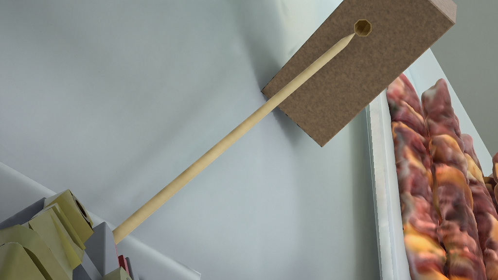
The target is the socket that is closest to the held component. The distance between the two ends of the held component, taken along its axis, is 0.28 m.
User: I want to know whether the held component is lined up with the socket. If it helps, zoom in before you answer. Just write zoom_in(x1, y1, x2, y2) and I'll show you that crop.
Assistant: zoom_in(290, 0, 390, 100)
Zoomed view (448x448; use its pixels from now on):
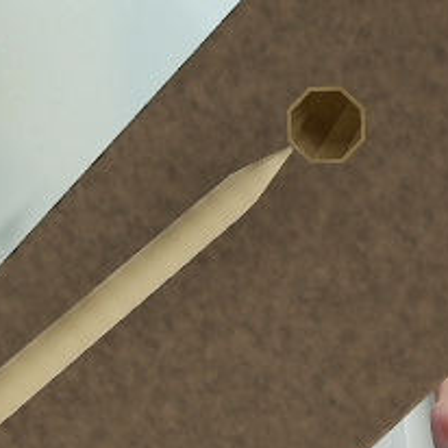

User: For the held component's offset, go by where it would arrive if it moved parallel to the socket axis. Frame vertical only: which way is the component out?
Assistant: Toward the top

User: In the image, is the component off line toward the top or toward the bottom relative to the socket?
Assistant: Toward the top

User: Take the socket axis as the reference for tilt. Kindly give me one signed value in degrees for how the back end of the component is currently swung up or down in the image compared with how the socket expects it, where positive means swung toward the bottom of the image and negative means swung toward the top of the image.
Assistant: +11°

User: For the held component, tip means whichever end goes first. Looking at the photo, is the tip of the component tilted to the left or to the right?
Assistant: To the right.

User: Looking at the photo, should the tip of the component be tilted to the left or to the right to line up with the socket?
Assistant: To the left.
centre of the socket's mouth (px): (325, 125)
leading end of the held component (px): (290, 148)
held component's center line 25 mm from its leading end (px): (181, 241)
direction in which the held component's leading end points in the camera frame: [0.58, -0.51, 0.63]
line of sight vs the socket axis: 16°
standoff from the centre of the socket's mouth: 15.0 mm
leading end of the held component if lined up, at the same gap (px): (305, 157)
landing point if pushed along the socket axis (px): (311, 117)
